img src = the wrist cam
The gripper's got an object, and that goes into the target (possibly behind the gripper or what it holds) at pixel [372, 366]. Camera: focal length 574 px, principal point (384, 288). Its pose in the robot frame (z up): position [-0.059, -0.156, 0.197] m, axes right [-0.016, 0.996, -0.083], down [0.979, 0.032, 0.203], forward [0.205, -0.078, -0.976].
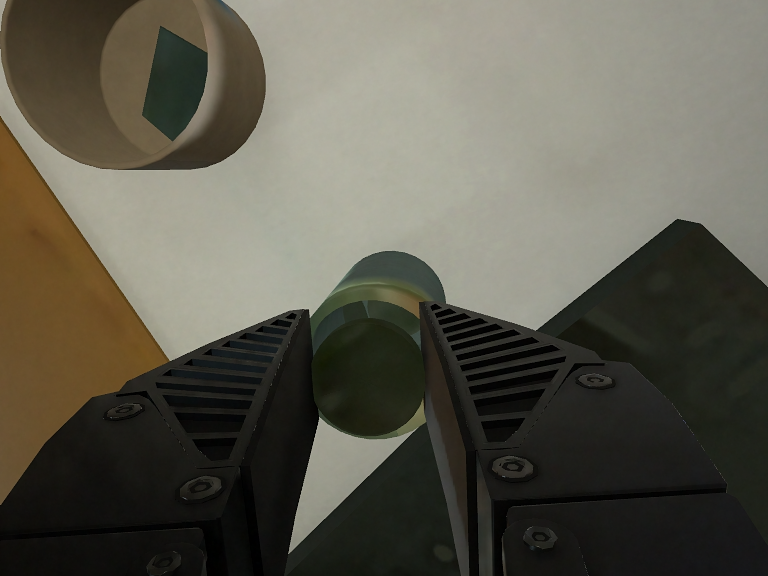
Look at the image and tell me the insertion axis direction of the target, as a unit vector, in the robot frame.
[0.00, 0.00, -1.00]
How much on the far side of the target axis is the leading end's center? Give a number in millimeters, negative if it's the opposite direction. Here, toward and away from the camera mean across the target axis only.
0
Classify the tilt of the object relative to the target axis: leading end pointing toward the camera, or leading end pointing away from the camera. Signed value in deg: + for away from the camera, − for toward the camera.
2.5
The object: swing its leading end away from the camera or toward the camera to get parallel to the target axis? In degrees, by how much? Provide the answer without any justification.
2.5 deg toward
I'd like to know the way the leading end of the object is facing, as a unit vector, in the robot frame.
[0.05, 0.02, -1.00]
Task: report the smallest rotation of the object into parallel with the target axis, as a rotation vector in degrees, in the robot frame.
[-1, 3, 0]
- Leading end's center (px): (370, 372)
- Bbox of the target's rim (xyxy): [305, 300, 441, 430]
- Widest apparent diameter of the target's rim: 138 px
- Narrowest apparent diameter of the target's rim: 129 px
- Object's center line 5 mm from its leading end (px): (367, 379)
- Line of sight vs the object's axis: 18.6 deg
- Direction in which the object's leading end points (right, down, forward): [0.10, -0.15, 0.98]
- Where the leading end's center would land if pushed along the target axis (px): (372, 366)
